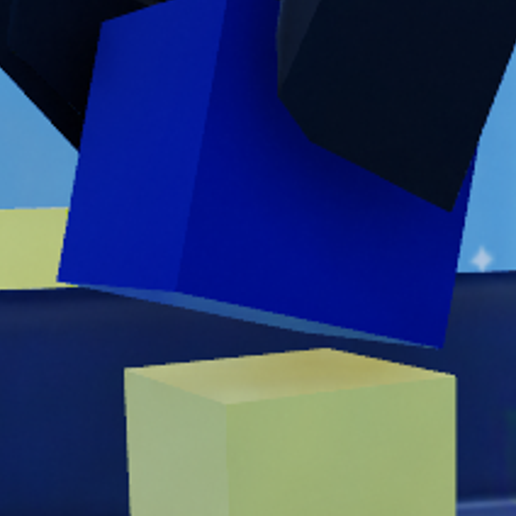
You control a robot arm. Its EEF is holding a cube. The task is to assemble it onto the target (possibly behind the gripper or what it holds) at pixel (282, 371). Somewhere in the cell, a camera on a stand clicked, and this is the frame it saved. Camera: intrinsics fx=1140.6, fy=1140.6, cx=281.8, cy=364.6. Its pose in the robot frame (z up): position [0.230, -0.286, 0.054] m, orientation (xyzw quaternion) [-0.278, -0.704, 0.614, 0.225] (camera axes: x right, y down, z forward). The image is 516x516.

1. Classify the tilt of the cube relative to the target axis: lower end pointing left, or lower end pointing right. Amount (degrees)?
12° left
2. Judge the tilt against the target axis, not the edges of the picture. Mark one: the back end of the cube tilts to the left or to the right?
right
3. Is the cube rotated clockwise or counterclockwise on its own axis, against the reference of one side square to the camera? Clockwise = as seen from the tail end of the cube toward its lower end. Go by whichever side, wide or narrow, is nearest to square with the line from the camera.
Counterclockwise
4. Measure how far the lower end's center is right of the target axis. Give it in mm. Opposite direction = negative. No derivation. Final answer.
-3.7
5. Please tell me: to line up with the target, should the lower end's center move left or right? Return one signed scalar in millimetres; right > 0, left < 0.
3.7
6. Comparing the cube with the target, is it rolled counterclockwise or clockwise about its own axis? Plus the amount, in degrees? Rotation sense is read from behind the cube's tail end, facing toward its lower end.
6° counterclockwise
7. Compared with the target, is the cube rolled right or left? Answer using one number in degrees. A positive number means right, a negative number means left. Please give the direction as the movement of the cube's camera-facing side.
6
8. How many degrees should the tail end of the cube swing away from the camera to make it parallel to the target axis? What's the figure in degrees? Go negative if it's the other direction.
-9
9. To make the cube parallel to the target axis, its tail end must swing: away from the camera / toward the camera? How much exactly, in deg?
9° toward
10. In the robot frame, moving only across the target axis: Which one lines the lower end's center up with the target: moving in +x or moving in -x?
-x
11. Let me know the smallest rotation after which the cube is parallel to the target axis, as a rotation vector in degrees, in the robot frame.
[1, 14, 0]
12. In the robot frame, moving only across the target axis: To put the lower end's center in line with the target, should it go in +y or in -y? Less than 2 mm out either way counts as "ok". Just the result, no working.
+y
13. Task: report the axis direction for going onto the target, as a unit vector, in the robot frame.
[0.00, 0.00, -1.00]
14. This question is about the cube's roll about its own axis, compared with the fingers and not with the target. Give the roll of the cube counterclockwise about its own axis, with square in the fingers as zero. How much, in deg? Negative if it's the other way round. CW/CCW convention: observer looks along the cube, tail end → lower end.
0
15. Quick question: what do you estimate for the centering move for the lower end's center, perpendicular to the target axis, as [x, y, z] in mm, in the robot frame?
[-2.8, 2.4, 0.0]
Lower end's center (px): [248, 315]
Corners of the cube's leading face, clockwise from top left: [56, 281], [175, 291], [442, 349], [301, 331]
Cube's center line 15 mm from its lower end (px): [271, 184]
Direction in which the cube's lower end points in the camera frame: [-0.17, 0.98, -0.01]
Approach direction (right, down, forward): [0.02, 0.99, 0.15]
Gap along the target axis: 6.6 mm
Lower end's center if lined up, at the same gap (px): [281, 314]
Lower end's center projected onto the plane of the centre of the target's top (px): [250, 372]
